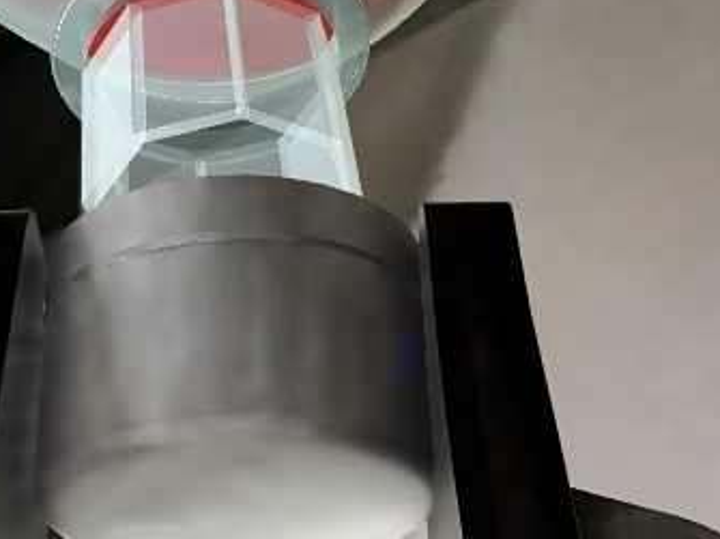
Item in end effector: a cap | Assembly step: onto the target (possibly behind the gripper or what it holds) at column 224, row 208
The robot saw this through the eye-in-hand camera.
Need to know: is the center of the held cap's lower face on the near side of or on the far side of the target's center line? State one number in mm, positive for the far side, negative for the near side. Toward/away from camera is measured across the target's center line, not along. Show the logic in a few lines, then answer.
Leading end at [234, 272], target at [224, 208]
Gap along the axis ≈ 9.7 mm
Pushed straight on, it lands at [226, 185]
Its miss has a component of 23.4 px to the near side
Scale that way ≈ 7.35 px/mm
Offset = 23.4 / 7.35 = 3.2 mm
Answer: -3.2

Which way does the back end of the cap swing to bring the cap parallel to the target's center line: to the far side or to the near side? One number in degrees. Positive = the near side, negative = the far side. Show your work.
If it were straight, the cap would be seen about 52° from end-on
It's seen about 62° from end-on
Its back end leans 62 - 52 = 10° to the far side, so its leading end points to the near side
Answer: 10

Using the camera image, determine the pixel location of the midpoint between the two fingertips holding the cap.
[230, 283]

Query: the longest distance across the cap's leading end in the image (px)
373

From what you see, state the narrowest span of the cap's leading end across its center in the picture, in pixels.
180

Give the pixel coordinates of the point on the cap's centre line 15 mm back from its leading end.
[238, 447]

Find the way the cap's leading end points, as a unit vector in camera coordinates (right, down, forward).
[-0.01, -0.78, 0.63]

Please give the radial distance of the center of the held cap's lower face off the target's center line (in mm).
3.2
